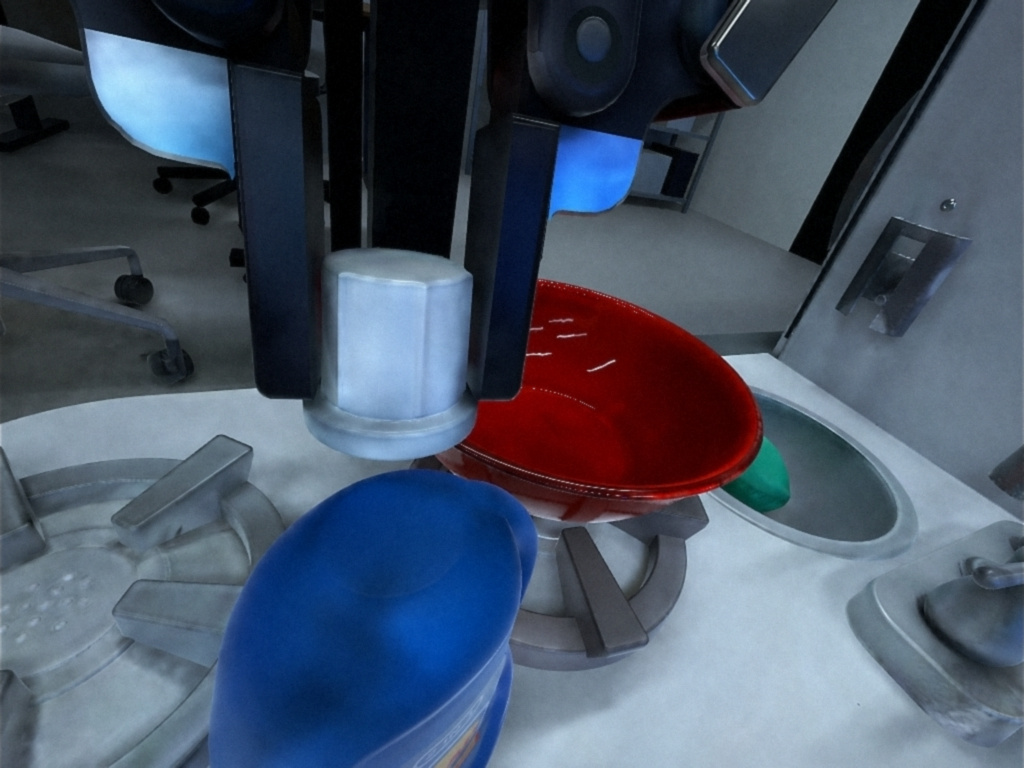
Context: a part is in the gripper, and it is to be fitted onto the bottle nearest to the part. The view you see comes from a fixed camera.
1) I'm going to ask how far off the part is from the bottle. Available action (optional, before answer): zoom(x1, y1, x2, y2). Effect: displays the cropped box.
zoom(130, 268, 630, 768)
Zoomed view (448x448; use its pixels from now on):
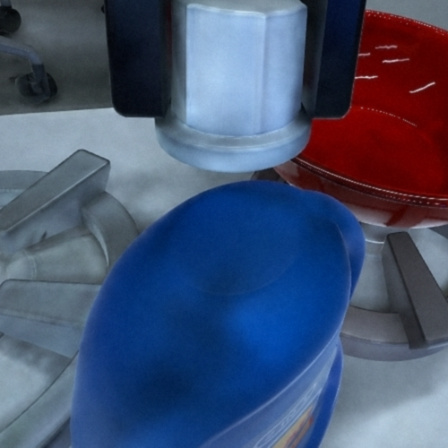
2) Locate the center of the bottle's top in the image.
(238, 234)
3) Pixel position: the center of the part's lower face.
(236, 130)
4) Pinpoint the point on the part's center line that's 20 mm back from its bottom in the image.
(239, 19)
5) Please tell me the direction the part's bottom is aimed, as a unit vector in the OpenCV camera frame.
[-0.14, 0.89, 0.44]
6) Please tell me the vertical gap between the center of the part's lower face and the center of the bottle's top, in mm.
17.8 mm
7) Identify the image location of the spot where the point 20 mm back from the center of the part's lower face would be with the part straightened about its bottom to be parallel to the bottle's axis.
(242, 26)
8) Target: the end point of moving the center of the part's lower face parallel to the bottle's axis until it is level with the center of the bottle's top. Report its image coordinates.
(232, 199)
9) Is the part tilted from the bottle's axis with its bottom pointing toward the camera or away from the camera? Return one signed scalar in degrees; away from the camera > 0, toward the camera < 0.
-8
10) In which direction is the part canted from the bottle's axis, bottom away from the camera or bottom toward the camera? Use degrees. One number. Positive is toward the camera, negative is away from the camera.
8
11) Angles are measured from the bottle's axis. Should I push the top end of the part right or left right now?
Right
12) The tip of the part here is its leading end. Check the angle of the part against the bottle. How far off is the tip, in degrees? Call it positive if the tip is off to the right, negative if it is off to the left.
+2°
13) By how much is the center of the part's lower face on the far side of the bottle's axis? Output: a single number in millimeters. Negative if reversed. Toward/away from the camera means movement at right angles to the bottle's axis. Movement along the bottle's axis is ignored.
8.6
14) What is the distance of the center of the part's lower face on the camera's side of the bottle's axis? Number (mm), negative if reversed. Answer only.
-8.6
